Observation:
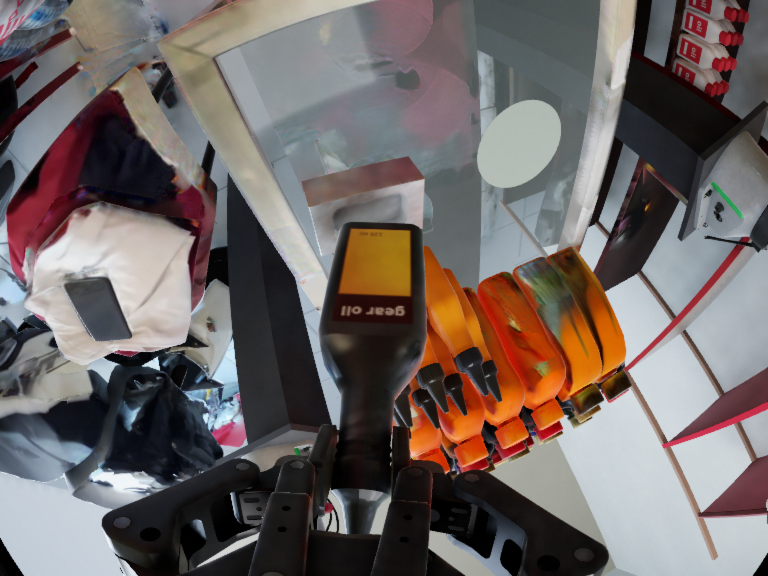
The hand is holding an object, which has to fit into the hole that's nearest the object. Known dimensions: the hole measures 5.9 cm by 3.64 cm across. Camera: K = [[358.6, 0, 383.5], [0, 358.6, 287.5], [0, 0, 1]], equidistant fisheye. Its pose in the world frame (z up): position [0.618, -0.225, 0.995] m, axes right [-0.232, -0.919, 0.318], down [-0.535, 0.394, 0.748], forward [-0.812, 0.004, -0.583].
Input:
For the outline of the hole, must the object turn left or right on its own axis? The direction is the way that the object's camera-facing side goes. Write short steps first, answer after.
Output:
Across its leading end, its midline runs from (342, 238) to (419, 241)
Matched to the hole, that would run from (342, 241) to (420, 239)
So it's rolled about 4° right
=> Left
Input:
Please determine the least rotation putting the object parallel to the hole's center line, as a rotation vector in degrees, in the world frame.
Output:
[19, -11, 0]
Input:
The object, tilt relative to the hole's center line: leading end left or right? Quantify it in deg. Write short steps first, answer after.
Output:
Leading end at (381, 240)
50 mm back along its center line: (376, 290)
If it were straight, that would be at (406, 293)
The difference has a component of 25.1 px left
At about 1.61 px/mm, that's 25.1 / 1.61 = 15.6 mm
Its rear end leans asin(15.6 / 50) = 18° that way, so its leading end points right
=> Right, 18°
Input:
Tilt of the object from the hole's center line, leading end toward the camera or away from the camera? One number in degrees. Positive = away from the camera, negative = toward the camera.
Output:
13
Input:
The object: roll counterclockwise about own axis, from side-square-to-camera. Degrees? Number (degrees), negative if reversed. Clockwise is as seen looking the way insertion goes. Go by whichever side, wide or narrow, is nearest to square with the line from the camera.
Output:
4
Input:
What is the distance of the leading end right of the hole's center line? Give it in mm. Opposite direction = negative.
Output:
-0.3
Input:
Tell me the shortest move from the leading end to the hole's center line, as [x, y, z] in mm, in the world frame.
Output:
[0.5, -0.3, 0.0]
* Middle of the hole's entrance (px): (371, 218)
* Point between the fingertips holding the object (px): (364, 444)
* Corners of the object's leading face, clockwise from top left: (341, 220), (421, 223), (418, 258), (344, 256)
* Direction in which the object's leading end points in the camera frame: [0.05, -0.72, 0.70]
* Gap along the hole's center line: 24.6 mm
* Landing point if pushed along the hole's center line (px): (371, 218)
